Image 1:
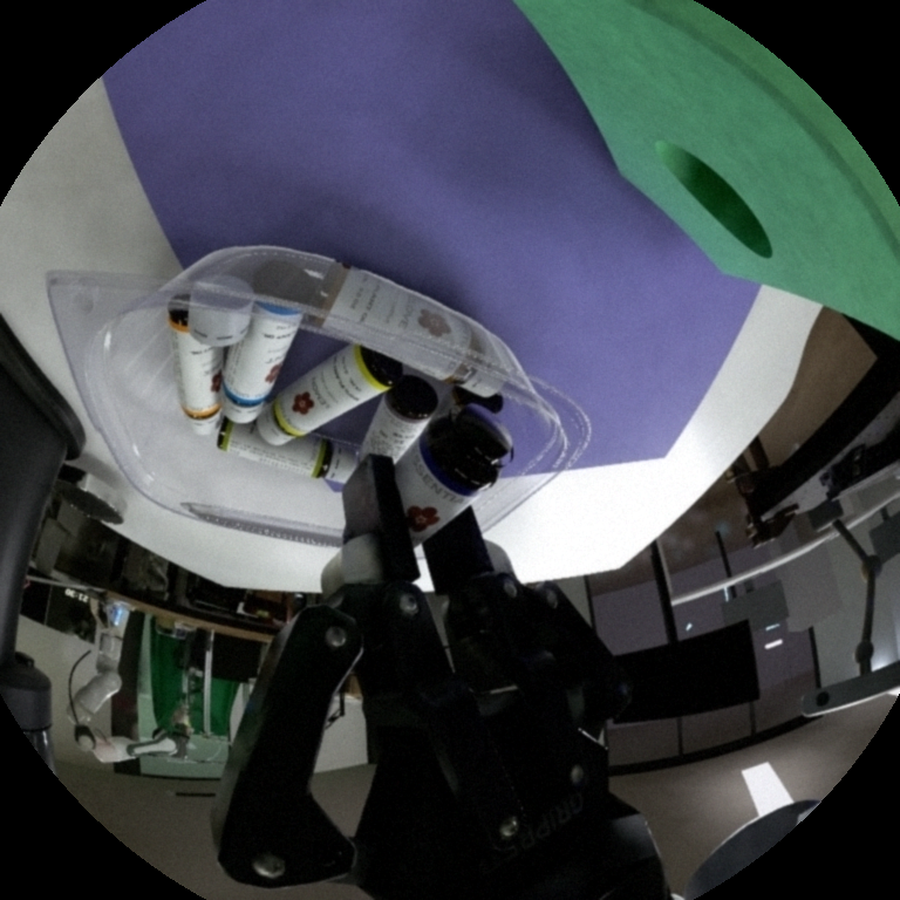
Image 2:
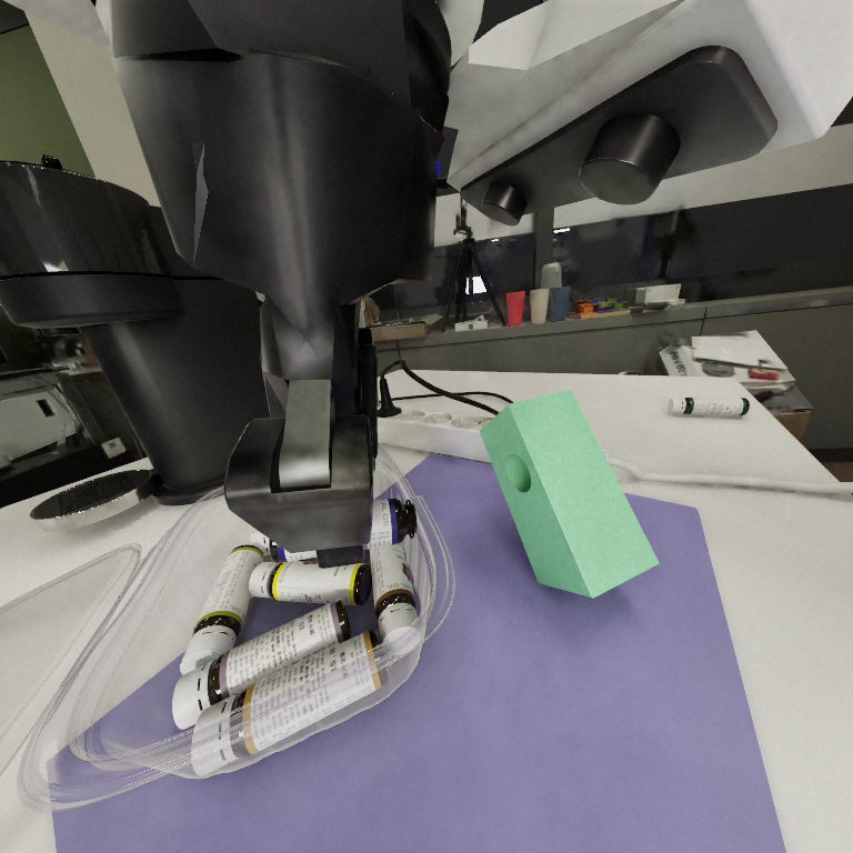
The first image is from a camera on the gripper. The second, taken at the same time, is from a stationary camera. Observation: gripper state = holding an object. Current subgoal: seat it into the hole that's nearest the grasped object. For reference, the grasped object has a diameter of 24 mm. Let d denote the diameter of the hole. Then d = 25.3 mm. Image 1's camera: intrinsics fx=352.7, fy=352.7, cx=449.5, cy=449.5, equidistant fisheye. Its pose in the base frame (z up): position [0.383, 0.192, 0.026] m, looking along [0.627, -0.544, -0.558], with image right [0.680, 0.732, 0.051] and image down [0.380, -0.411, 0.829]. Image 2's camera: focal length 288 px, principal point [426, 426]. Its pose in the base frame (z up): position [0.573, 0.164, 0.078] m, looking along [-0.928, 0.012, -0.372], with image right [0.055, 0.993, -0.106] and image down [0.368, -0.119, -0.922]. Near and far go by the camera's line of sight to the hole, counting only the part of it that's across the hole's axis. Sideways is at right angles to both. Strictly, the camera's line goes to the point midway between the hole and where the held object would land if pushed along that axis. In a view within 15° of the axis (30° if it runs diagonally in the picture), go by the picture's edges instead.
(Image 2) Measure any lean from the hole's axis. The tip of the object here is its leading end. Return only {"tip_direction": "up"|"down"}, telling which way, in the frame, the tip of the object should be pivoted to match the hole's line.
{"tip_direction": "up"}

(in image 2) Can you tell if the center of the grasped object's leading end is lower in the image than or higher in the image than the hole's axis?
Lower

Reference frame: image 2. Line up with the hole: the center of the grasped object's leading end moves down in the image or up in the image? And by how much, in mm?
Up, 6 mm

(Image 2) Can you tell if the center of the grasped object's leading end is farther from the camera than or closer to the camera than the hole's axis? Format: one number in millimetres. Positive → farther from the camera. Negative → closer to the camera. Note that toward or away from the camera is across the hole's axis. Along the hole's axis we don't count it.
-1

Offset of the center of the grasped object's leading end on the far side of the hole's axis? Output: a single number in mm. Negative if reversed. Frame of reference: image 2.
-1
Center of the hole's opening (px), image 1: [715, 198]
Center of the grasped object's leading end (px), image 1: [488, 427]
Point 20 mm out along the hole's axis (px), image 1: [639, 275]
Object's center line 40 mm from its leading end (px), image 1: [408, 505]
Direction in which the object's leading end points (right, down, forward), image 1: [0.57, -0.59, -0.57]
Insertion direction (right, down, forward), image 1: [0.49, -0.51, -0.71]
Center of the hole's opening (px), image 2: [517, 473]
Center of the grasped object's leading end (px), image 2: [414, 518]
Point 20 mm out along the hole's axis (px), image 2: [490, 481]
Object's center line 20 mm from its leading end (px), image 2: [377, 523]
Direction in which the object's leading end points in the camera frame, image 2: [0.97, -0.06, 0.24]
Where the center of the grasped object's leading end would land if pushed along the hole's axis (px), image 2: [521, 481]
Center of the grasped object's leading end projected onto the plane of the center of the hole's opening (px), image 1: [711, 205]

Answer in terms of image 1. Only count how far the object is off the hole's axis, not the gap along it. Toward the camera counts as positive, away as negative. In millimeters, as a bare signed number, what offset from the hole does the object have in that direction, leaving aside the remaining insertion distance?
-6

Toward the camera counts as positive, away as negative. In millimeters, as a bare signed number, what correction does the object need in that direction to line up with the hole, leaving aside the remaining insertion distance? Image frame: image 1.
6
